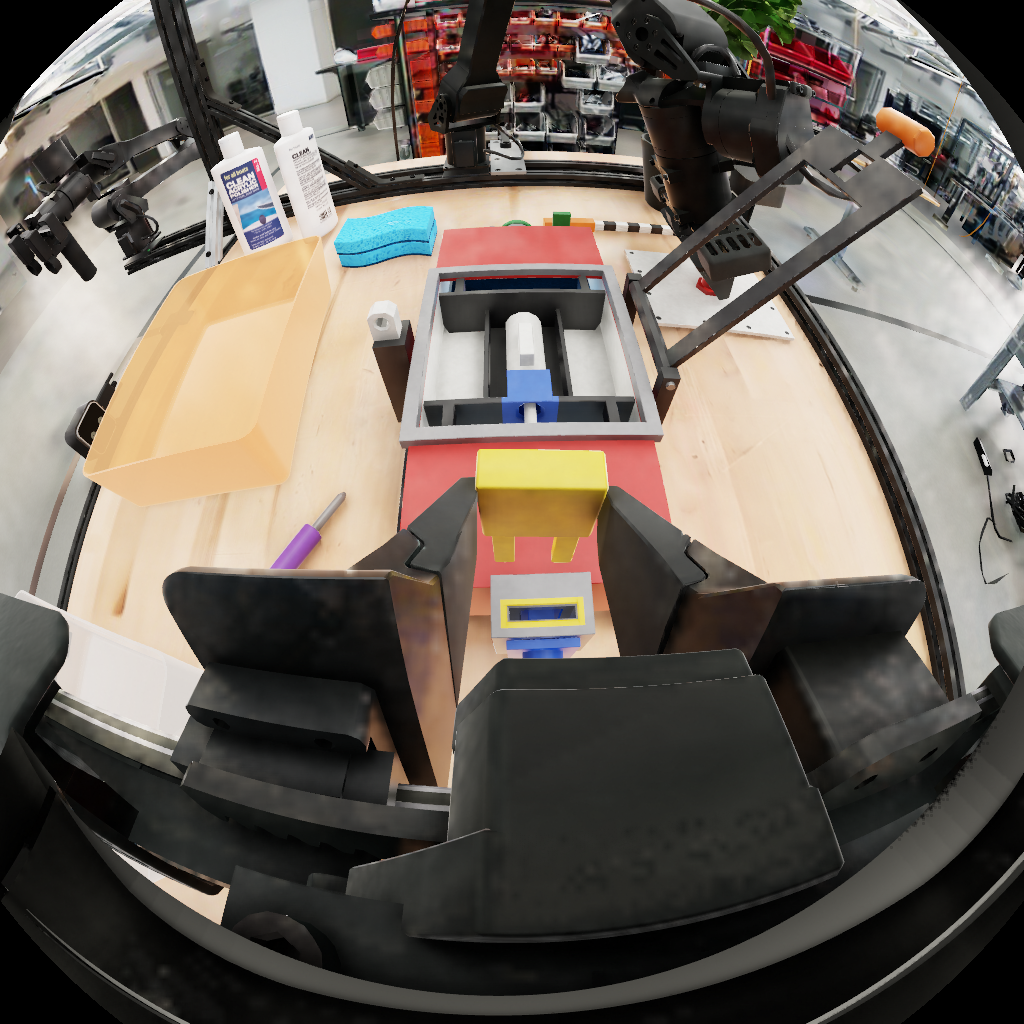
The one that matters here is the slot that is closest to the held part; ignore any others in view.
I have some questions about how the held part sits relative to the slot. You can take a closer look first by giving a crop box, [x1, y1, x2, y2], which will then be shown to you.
[420, 450, 630, 660]
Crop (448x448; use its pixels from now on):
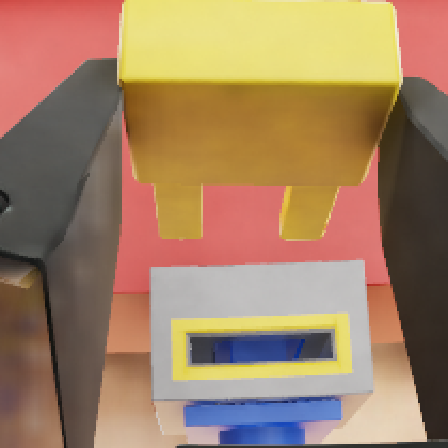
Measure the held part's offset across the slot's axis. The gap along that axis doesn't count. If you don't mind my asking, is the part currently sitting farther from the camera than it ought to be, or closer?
farther
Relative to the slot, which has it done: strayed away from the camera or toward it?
away
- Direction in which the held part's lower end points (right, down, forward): [0.01, 0.44, 0.90]
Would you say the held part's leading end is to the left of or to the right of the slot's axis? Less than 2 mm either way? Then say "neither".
Left
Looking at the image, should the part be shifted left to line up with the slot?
No
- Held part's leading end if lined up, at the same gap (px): (271, 302)
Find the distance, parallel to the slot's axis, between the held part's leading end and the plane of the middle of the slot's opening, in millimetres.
Can't tell exactly from nearly end-on: roughly 27 to 46 mm. A look from the side would help.
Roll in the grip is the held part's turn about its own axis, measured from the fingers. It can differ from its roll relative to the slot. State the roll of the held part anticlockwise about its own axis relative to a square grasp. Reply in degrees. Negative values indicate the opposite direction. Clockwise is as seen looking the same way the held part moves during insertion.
-0.3
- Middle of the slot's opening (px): (261, 346)
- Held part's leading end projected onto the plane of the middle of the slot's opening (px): (235, 289)
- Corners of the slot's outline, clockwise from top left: (186, 332), (335, 326), (337, 360), (187, 366)
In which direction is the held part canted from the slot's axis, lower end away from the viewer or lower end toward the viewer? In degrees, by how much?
0.2 deg away
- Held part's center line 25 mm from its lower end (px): (246, 174)
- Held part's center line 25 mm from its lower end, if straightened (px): (245, 173)
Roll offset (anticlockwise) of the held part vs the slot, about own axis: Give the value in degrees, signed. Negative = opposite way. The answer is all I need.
-2.3
